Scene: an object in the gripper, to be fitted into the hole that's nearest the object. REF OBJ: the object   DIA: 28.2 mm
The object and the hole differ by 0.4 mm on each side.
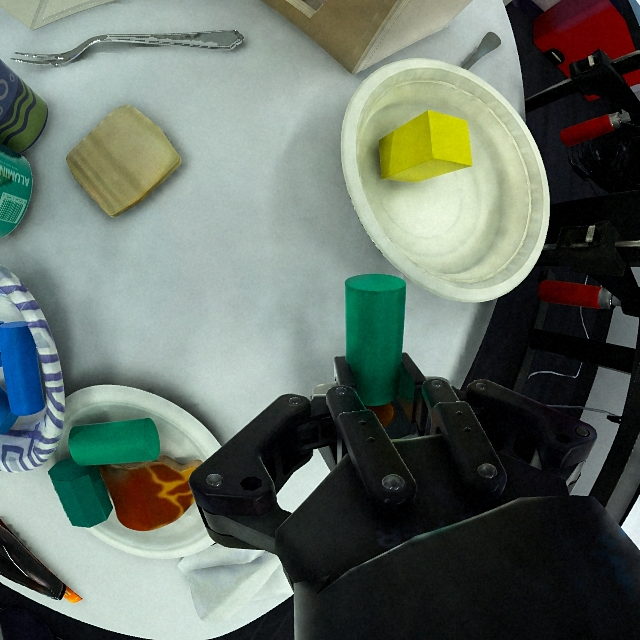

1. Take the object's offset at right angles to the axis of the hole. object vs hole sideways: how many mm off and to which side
2.8 mm, right
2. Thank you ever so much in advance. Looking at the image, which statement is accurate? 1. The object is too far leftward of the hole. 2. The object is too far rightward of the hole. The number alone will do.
2
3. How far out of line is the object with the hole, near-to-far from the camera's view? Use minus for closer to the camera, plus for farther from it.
+8.2 mm
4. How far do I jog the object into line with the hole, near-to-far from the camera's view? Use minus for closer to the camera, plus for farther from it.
-8.2 mm
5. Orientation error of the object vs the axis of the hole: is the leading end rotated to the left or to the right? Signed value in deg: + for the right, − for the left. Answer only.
+0.6
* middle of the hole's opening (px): [365, 410]
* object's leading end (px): [372, 390]
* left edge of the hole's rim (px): [338, 409]
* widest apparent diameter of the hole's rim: 55 px
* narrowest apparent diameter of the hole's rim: 35 px
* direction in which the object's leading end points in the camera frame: [0.04, 0.92, 0.39]
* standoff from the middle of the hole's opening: 7.7 mm
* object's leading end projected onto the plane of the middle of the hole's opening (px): [371, 401]
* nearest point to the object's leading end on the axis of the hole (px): [366, 399]
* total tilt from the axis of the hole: 1.0°
